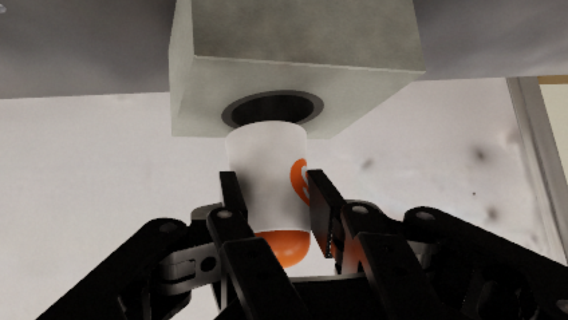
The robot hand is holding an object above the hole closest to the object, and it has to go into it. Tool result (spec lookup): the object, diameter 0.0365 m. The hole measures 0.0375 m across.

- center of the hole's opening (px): (272, 113)
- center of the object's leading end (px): (265, 139)
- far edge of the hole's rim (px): (273, 128)
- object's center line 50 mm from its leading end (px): (275, 250)
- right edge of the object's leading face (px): (306, 135)
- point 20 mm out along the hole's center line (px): (276, 155)
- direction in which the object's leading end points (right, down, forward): [-0.05, -0.95, 0.31]
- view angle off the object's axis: 66 deg
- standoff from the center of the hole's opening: 11 mm
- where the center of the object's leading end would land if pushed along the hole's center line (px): (263, 115)

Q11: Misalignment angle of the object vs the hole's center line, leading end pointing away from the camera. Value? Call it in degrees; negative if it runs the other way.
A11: 5

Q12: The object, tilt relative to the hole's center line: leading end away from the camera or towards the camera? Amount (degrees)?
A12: away, 5 deg

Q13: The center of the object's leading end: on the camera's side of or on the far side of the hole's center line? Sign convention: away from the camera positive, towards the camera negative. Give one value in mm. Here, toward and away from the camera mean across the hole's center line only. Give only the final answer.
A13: 2

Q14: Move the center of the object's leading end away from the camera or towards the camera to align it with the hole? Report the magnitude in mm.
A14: towards, 2 mm

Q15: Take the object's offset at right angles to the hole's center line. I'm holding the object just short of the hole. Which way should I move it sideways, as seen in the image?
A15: Right.

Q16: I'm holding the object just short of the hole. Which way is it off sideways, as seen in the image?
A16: Left.
